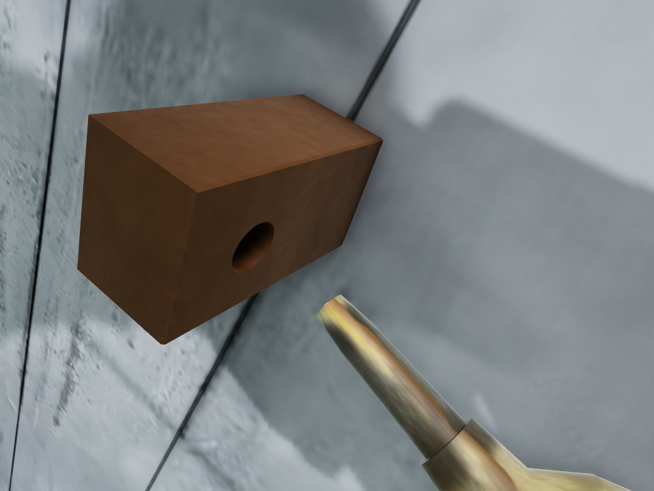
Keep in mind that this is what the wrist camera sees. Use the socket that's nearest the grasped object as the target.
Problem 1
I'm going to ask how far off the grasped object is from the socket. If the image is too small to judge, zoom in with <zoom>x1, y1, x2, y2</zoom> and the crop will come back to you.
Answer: <zoom>140, 130, 470, 460</zoom>
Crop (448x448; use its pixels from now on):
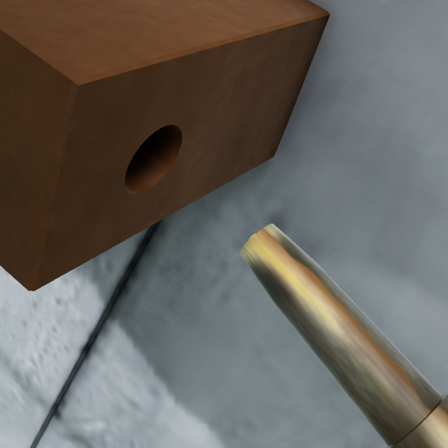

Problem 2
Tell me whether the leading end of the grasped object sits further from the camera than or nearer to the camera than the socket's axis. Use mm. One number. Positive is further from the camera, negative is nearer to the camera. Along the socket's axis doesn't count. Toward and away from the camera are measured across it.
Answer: 7.1

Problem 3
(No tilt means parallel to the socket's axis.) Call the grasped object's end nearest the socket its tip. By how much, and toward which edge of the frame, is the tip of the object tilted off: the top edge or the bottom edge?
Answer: 13.0° toward the top edge

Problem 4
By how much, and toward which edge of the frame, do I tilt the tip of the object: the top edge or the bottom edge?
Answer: 13.0° toward the bottom edge
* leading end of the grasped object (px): (253, 234)
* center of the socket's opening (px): (154, 159)
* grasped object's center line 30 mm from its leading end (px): (422, 432)
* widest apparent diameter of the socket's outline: 82 px
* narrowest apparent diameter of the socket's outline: 37 px
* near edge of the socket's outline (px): (138, 148)
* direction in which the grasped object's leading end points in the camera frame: [-0.64, -0.71, 0.31]
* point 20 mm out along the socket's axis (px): (282, 253)
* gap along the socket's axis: 13.7 mm
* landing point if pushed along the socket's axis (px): (172, 175)
